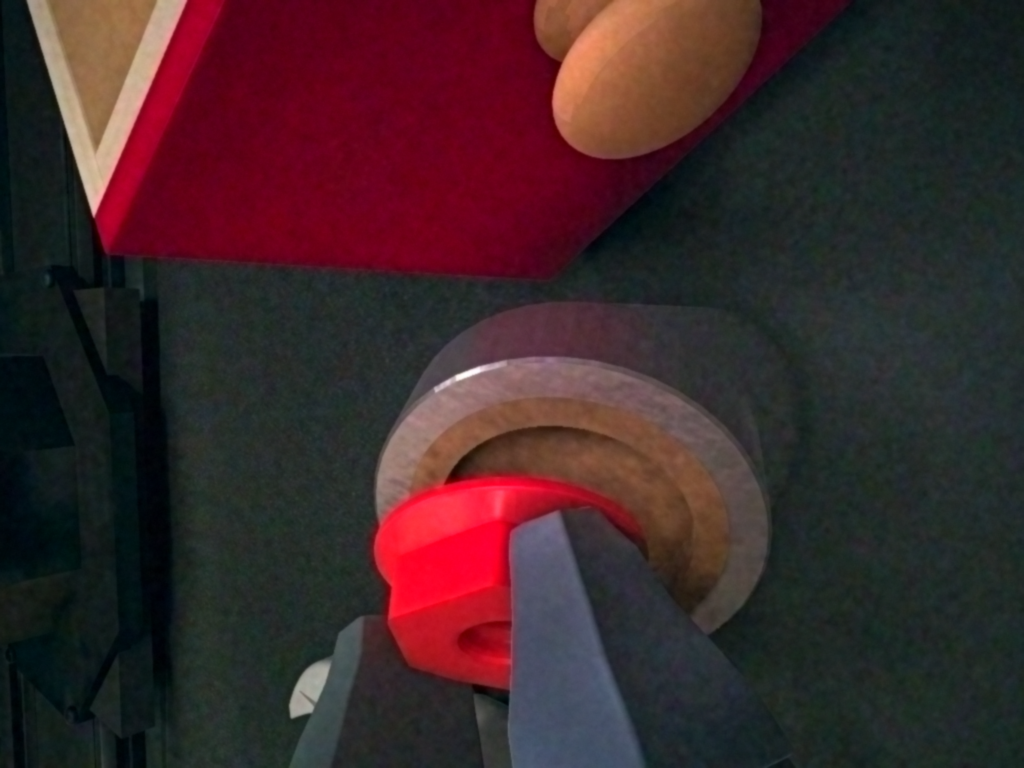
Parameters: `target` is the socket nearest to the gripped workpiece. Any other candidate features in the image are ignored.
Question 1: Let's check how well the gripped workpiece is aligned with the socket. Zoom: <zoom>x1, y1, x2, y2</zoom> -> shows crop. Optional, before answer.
<zoom>190, 158, 800, 768</zoom>
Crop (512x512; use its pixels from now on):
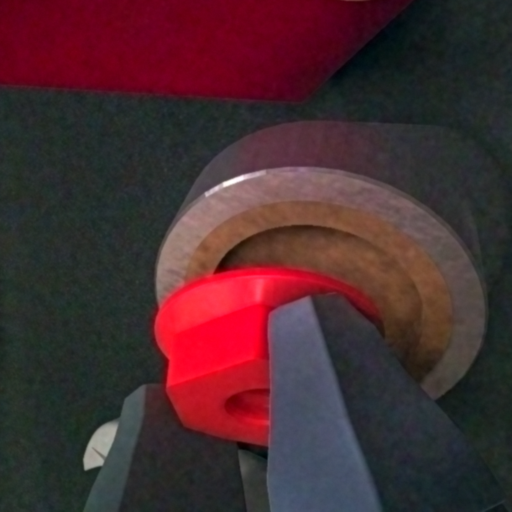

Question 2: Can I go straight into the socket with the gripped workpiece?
Not yet. Tilt the gripped workpiece's tail end 12° left and 15° toward the camera, pivoting on its leading end. Shift the gripped workpiece 6.6 mm right and 9.8 mm away from the camera. Then guide it straight in.

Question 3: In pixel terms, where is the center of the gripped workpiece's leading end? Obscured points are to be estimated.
(269, 331)

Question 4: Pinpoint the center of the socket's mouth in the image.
(313, 314)

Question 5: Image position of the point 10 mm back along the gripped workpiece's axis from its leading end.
(268, 391)

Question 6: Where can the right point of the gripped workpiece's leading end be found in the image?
(381, 337)

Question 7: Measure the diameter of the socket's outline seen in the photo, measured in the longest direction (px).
217 px

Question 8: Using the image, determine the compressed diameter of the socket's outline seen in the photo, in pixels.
161 px

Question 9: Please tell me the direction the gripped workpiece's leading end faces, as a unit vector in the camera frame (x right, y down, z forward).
[0.02, -0.74, 0.67]

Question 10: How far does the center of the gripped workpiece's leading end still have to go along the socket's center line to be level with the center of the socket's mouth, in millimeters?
16.7 mm

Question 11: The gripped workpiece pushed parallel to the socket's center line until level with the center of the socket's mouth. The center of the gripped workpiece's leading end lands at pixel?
(287, 266)

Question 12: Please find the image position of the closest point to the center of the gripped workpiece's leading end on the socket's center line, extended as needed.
(300, 382)
